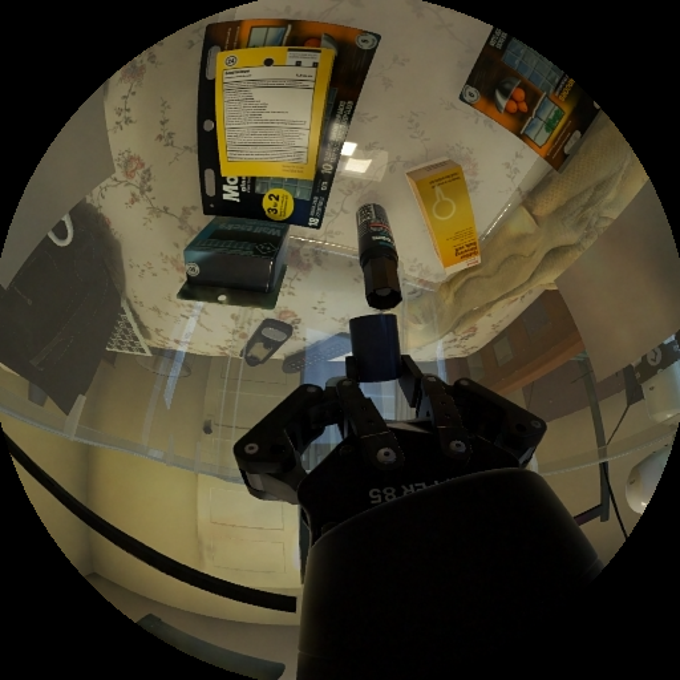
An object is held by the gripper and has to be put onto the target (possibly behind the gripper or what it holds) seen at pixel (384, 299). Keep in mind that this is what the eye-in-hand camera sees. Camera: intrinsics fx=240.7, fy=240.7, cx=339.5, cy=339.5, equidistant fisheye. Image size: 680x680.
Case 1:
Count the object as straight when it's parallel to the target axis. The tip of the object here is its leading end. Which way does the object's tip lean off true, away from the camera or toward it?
Toward

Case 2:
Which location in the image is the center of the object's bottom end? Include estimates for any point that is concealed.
(372, 318)

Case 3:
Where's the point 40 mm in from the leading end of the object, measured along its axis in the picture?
(378, 374)

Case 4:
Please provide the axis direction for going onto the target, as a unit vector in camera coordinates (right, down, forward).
[0.00, -0.87, 0.49]

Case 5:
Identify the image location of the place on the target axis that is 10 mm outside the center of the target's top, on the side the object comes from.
(385, 309)

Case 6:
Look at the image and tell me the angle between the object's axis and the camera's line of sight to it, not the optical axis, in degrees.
82°

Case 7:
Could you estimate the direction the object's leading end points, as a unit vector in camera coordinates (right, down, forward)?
[-0.10, -0.99, 0.07]

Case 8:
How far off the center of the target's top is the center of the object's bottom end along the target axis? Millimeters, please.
17.7 mm

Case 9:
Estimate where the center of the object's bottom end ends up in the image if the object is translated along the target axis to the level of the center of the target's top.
(370, 299)
